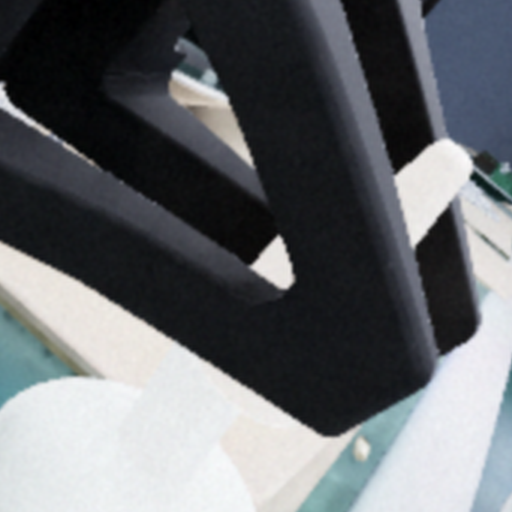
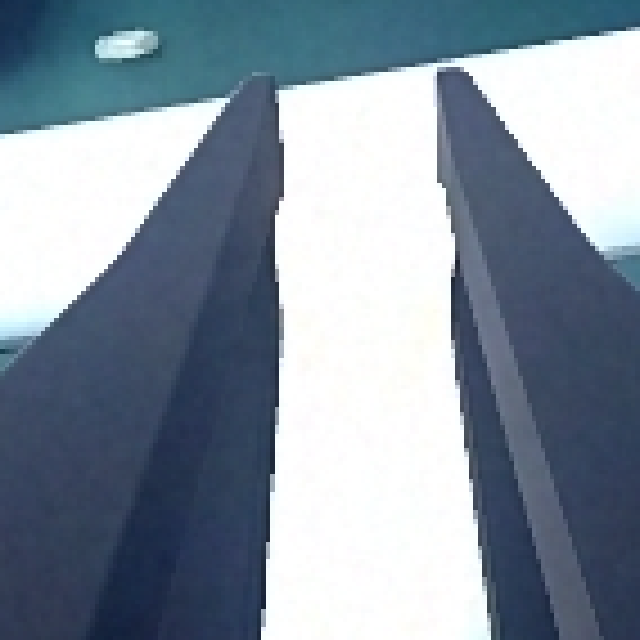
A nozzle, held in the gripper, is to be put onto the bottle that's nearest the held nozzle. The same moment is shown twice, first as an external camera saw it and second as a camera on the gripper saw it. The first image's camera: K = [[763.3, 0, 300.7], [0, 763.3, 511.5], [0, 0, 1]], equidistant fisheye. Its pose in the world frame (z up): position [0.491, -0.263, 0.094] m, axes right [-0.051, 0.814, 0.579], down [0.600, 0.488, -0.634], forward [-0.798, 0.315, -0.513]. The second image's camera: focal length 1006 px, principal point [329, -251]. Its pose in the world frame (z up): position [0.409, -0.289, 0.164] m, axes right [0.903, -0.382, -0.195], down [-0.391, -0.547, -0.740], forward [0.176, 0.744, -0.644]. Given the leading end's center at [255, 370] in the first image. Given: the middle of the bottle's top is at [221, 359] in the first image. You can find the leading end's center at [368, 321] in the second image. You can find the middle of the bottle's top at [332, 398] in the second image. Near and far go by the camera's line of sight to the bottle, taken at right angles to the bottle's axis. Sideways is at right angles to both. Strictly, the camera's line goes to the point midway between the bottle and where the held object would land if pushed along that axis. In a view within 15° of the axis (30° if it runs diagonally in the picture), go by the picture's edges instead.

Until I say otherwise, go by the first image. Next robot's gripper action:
Tilt the nozzle's back end 4° to the left and 8° away from the viewer, pivoting on its leading end. Move the nozzle 4 mm to the left and 6 mm away from the viewer. Then push it straight on.
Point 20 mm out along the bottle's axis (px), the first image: [312, 239]
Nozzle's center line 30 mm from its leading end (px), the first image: [424, 196]
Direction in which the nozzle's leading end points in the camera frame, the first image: [-0.61, 0.51, 0.61]
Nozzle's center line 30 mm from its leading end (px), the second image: [351, 146]
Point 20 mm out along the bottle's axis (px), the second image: [288, 325]
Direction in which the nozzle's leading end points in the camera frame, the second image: [0.07, 0.82, 0.57]
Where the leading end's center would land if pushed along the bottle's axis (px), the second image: [375, 336]
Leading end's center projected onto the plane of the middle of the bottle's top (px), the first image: [236, 394]
